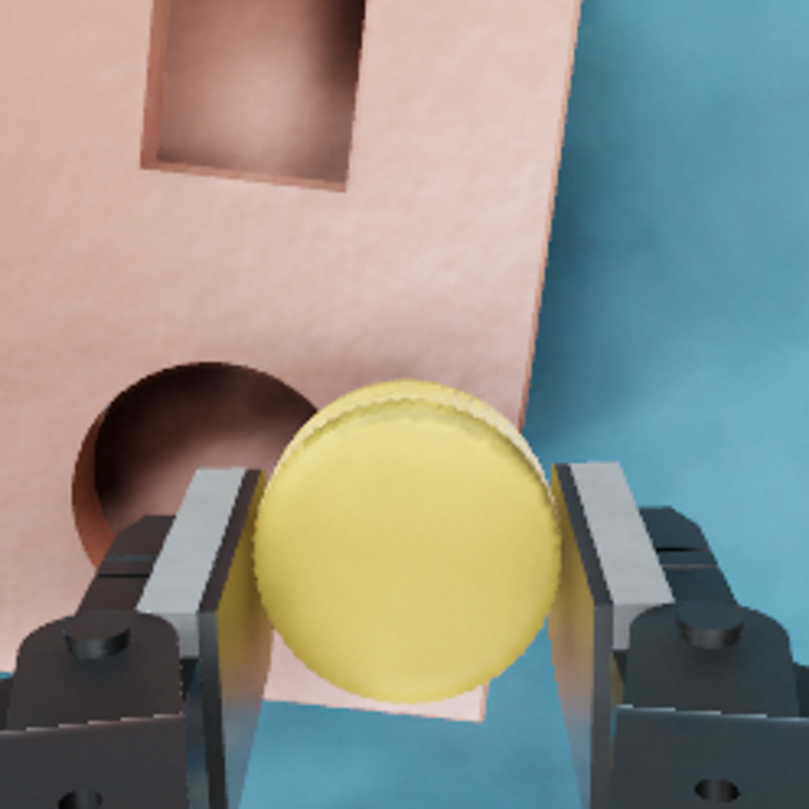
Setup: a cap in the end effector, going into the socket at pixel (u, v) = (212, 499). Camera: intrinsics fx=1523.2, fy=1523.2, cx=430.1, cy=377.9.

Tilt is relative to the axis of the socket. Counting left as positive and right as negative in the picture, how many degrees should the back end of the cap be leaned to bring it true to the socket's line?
-2°
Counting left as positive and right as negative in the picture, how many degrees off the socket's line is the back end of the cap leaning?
2°
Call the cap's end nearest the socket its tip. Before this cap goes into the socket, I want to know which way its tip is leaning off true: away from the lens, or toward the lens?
Away from the lens
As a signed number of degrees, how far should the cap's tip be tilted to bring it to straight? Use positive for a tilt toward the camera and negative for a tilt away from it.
+7°
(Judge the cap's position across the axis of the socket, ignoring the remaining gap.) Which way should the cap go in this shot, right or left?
It should go left.
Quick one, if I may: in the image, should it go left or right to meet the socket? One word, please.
left
